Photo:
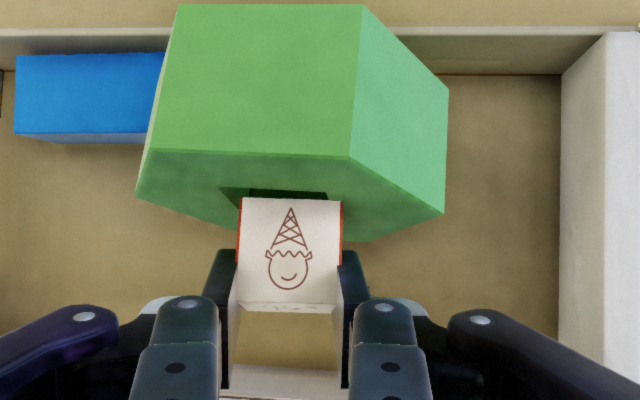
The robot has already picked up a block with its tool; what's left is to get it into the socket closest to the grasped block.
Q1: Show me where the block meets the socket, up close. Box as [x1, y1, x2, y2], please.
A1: [160, 110, 390, 340]
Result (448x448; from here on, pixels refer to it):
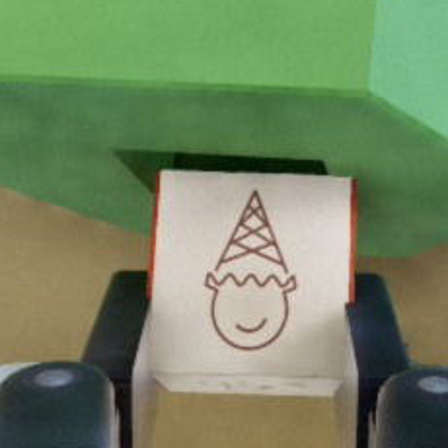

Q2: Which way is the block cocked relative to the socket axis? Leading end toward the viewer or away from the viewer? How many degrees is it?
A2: 0°

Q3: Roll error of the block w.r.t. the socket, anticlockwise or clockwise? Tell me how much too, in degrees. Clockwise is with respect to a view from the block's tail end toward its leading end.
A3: 9° clockwise

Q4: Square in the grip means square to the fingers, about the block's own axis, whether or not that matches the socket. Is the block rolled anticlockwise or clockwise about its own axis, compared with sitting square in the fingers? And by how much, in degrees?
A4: 2° anticlockwise

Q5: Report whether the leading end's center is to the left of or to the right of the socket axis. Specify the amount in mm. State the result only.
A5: 3.4 mm right

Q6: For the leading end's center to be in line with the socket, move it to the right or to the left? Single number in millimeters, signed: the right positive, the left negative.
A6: -3.4

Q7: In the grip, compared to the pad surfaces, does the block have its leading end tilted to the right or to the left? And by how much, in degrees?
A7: 1° right

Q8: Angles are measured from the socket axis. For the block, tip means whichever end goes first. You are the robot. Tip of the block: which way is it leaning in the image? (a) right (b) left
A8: b

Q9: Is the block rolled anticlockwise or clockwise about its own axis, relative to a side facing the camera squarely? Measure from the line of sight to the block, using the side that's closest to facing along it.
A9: Anticlockwise
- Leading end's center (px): x=259, y=198
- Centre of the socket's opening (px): x=237, y=187
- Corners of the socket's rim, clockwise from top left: x=108, y=148, x=323, y=160, x=347, y=220, x=167, y=209
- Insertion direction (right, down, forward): [0.10, -0.95, 0.29]
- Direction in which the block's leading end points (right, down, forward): [0.03, -0.96, 0.28]
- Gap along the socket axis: 1.4 mm
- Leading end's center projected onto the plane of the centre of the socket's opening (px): x=260, y=190
